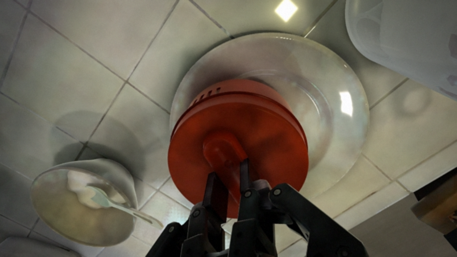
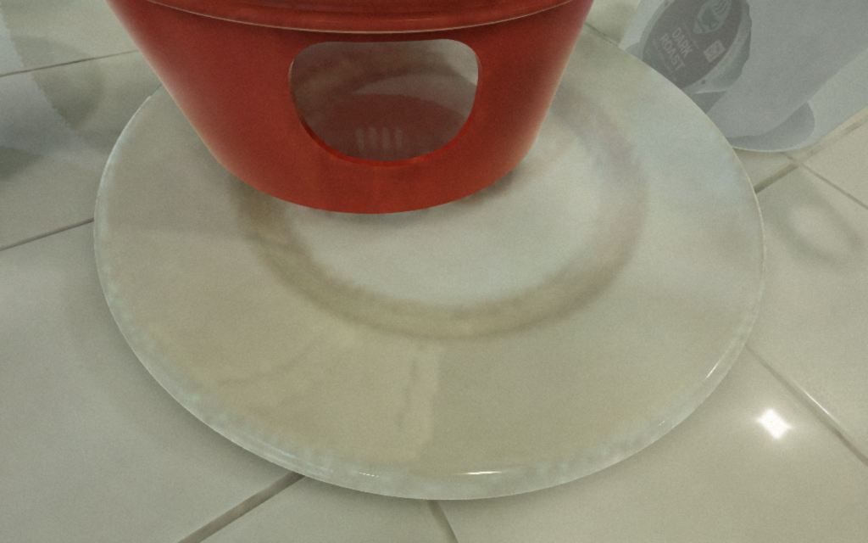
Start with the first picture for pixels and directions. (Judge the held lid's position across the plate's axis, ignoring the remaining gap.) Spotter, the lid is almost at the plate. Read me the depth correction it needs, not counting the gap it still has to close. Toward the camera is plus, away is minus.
-10.3 mm
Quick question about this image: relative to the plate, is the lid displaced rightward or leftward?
It's displaced leftward.
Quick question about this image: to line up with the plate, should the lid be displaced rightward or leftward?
It should be displaced rightward.
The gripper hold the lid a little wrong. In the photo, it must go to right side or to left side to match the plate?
Right side
